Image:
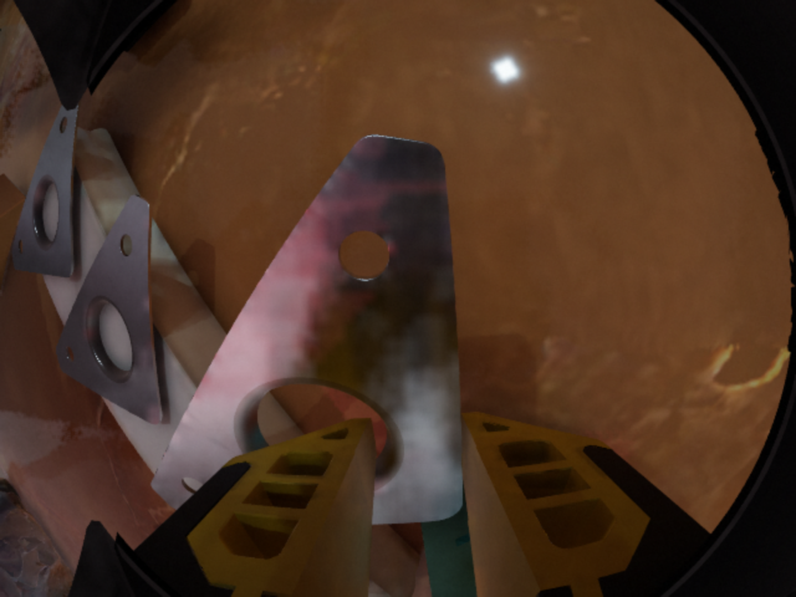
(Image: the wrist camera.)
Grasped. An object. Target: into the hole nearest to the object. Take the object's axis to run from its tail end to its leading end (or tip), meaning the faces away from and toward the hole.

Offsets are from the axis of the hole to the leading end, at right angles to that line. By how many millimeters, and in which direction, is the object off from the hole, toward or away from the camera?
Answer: 3 mm away from the camera

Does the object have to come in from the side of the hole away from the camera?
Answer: Yes

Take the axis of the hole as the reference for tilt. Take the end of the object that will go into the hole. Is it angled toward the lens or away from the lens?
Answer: Toward the lens

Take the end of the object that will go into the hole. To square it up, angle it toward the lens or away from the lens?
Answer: Away from the lens

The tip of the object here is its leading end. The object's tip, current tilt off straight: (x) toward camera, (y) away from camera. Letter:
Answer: x
